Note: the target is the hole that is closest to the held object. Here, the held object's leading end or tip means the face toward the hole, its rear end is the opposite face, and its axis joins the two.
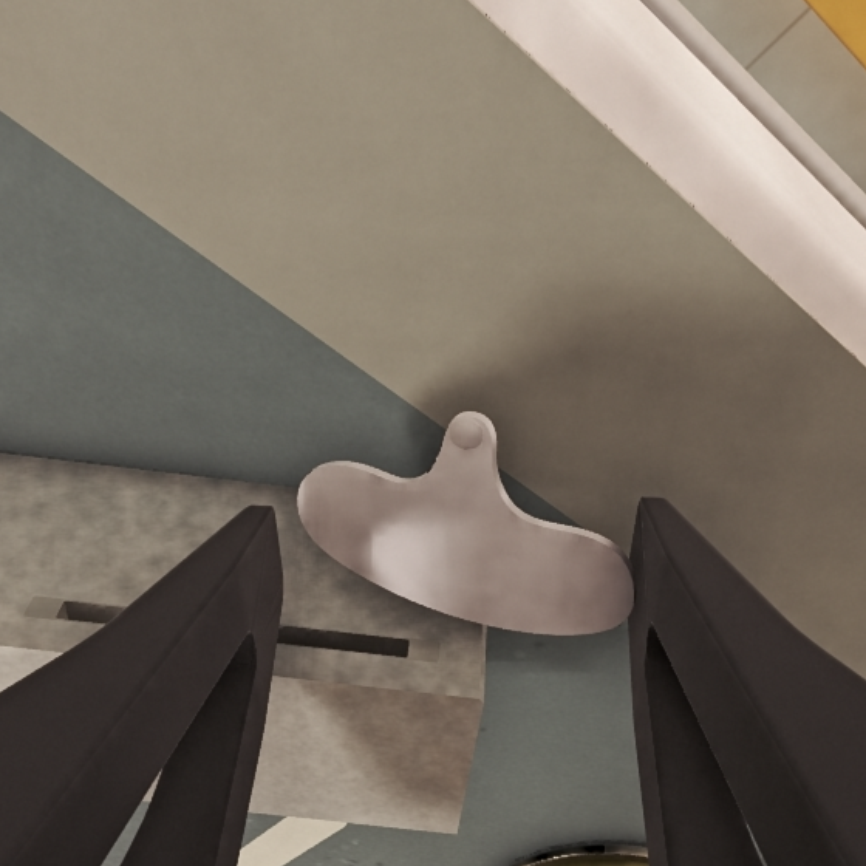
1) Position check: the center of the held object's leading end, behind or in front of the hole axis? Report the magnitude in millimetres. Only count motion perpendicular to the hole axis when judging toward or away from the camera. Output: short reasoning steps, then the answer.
Leading end at [448, 611], hole at [235, 629]
Gap along the axis ≈ 8.7 mm
Pushed straight in, it lands at [441, 656]
Its miss has a component of 20.7 px toward the viewer
Scale that way ≈ 6.06 px/mm
Offset = 20.7 / 6.06 = 3.4 mm
Final answer: 3.4 mm in front
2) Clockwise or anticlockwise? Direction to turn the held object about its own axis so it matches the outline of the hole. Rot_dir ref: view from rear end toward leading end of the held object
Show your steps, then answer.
Across its leading end, its midline runs from [363, 583] to [537, 640]
Matched to the hole, that would run from [354, 601] to [541, 621]
So it's rolled about 20° clockwise
Final answer: anticlockwise
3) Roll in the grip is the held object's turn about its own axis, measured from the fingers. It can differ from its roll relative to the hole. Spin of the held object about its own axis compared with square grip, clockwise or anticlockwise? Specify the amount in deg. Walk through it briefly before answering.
Across its leading end, its midline runs from [363, 583] to [537, 640]
Square in the fingers, that would run from [354, 601] to [541, 621]
So it's rolled about 20° clockwise
Final answer: 20° clockwise
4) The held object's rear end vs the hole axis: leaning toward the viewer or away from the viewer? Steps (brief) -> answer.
If it were straight, the held object would be seen about 42° from end-on
It's seen about 54° from end-on
Its rear end leans 54 - 42 = 12° away from the viewer, so its leading end points toward the viewer
Final answer: away
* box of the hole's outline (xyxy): [55, 600, 409, 657]
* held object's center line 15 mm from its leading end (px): [461, 508]
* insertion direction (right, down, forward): [-0.12, 0.79, 0.60]
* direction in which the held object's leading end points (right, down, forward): [-0.11, 0.89, 0.43]
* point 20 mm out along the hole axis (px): [231, 515]
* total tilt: 12°
